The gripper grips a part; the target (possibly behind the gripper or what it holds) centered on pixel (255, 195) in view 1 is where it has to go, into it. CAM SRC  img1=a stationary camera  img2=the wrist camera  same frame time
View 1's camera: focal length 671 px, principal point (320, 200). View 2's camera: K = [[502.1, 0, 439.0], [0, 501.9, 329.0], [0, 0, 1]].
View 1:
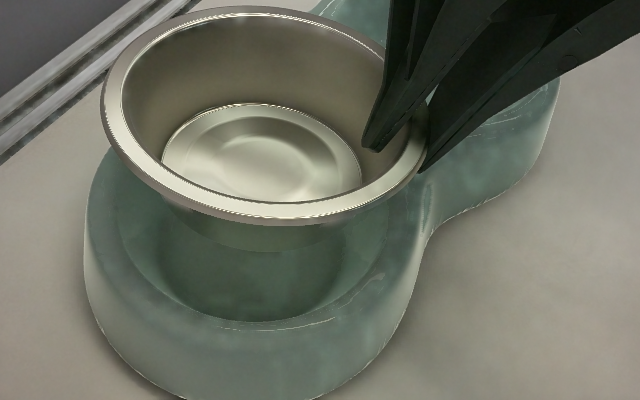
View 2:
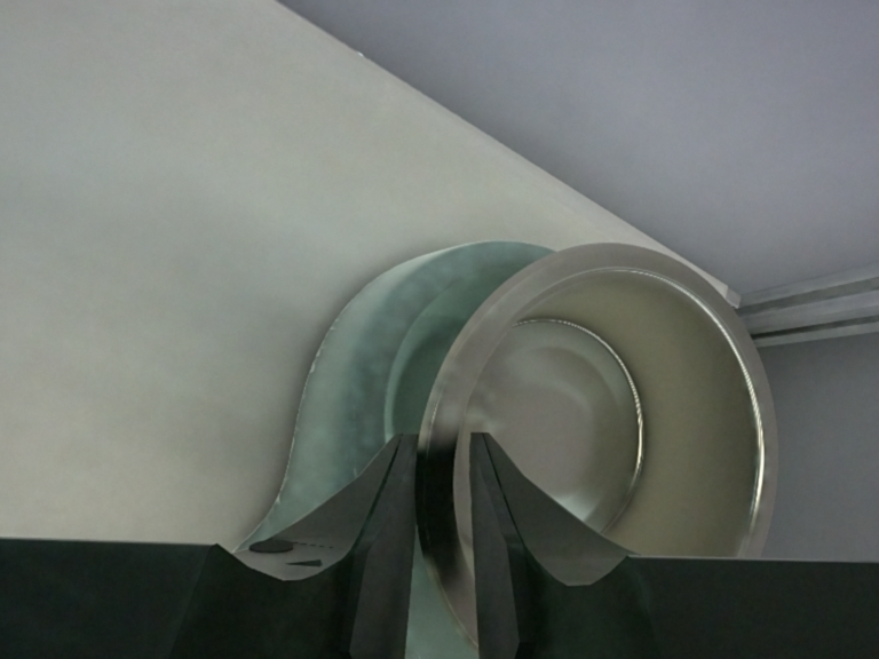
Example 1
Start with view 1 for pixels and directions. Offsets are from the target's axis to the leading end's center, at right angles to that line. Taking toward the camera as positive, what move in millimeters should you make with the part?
8 mm
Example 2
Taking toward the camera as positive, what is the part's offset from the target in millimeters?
-8 mm
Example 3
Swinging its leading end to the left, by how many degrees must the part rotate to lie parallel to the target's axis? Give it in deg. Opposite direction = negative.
-1
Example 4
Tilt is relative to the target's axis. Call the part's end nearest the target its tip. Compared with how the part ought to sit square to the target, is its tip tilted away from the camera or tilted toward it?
Toward it
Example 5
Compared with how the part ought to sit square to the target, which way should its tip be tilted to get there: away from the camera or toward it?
Away from the camera
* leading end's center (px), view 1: (263, 170)
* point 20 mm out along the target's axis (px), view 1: (257, 168)
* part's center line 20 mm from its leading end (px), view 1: (266, 138)
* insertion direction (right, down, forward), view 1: [-0.12, 0.57, 0.81]
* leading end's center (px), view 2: (545, 440)
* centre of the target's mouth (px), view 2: (535, 417)
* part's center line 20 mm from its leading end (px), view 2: (579, 451)
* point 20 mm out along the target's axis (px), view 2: (566, 417)
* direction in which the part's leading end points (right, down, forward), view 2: [-0.38, 0.03, 0.93]
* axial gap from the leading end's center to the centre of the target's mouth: 8 mm
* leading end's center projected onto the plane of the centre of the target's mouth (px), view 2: (533, 439)
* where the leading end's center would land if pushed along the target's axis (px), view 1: (262, 181)
